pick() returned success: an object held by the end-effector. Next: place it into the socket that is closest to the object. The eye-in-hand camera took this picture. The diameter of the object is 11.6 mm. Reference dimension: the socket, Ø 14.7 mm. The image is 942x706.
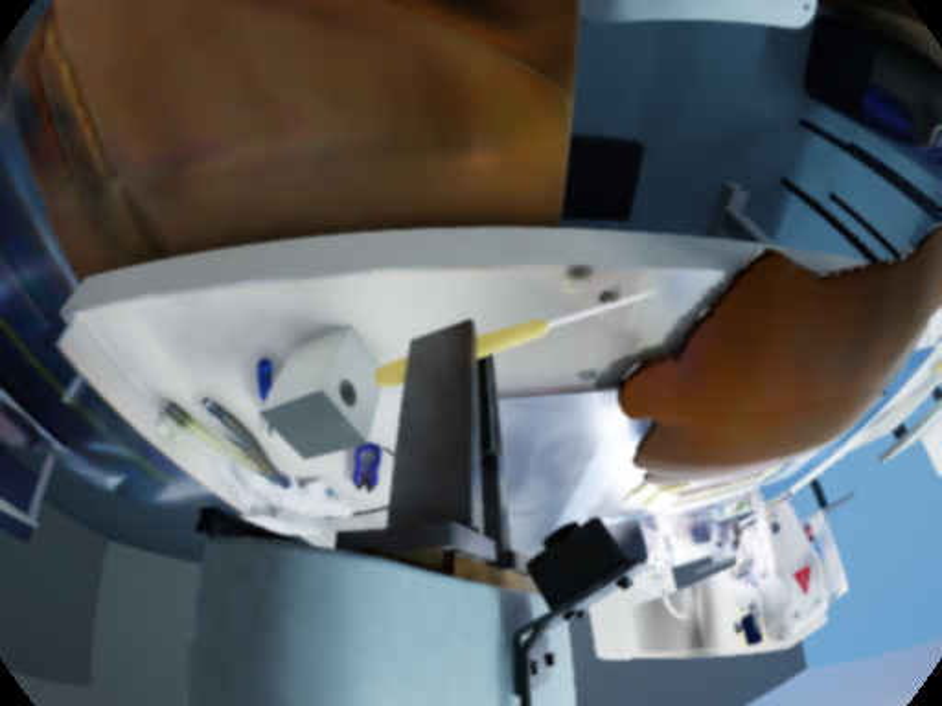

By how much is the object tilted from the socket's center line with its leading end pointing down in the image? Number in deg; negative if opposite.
-1

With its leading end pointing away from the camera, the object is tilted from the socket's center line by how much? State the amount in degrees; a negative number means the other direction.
+5

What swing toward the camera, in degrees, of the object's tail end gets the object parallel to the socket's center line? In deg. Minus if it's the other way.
-5
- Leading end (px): x=377, y=379
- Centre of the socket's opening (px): x=348, y=392
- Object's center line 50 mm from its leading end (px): x=472, y=348
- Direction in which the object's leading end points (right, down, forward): [-0.90, 0.28, 0.32]
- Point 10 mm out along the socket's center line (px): x=364, y=387
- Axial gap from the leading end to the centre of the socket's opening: 20.1 mm
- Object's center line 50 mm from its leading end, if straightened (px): x=474, y=346
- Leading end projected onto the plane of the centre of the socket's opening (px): x=344, y=390
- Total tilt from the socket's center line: 5°
